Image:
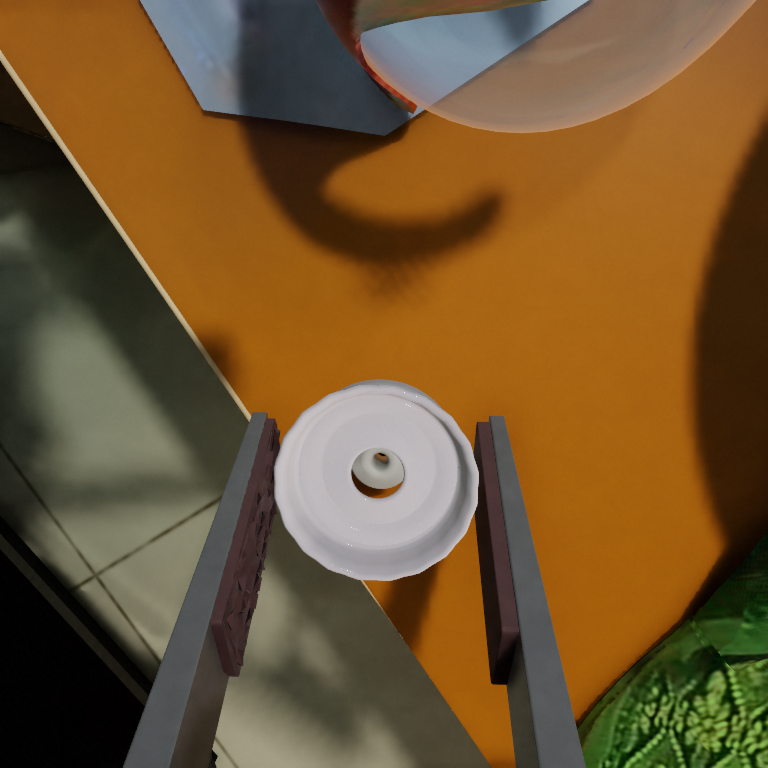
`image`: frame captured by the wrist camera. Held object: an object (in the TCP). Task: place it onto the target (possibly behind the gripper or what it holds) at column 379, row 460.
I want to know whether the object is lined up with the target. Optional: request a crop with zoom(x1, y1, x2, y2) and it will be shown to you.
zoom(240, 360, 520, 640)
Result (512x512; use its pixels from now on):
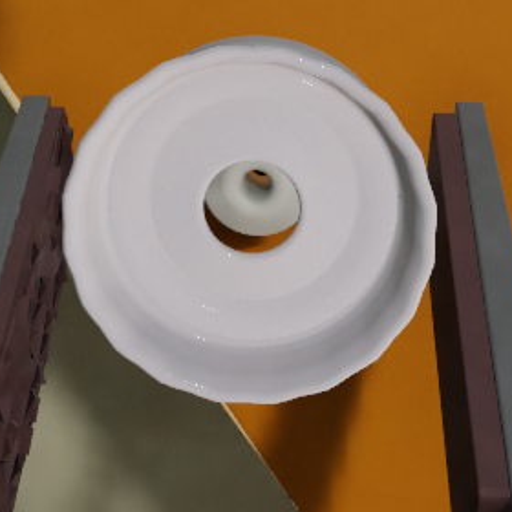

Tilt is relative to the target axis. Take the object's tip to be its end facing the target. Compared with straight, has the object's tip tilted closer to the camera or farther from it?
Farther from the camera.

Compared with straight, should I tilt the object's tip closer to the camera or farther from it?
Closer to the camera.

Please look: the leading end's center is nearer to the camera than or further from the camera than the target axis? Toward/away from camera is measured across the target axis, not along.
nearer

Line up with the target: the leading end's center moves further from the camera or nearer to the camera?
further

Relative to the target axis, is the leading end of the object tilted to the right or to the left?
left
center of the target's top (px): (255, 183)
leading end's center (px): (256, 176)
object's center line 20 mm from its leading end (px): (248, 222)
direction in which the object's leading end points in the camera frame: [0.04, -0.18, 0.98]
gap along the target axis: 3 mm
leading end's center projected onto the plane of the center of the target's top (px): (258, 169)
